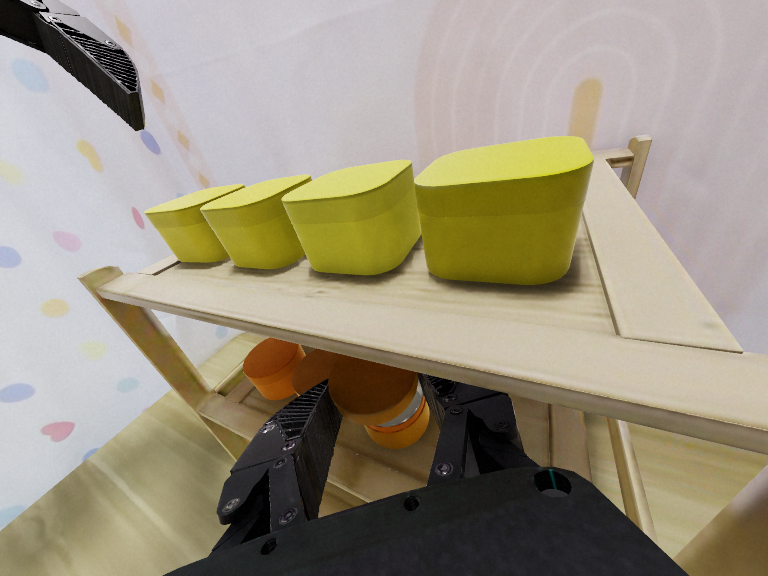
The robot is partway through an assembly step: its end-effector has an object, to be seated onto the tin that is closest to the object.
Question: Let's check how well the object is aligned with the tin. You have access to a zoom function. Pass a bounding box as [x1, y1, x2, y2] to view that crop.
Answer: [280, 290, 480, 490]
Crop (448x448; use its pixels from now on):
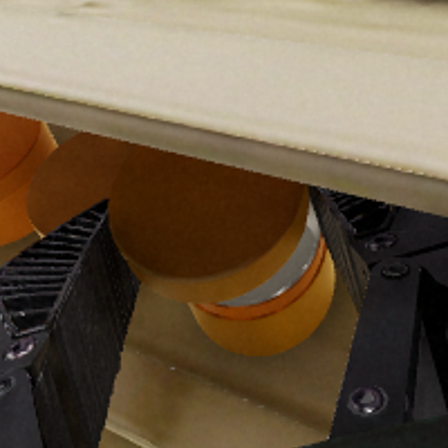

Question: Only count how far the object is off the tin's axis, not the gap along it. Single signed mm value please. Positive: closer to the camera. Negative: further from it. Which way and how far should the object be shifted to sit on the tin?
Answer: -13.8

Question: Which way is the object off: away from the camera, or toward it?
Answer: toward
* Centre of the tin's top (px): (244, 228)
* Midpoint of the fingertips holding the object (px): (217, 208)
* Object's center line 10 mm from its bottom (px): (204, 184)
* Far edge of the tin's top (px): (222, 171)
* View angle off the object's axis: 36.4 deg
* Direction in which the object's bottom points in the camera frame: [0.21, 0.79, 0.58]
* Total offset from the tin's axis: 15.1 mm
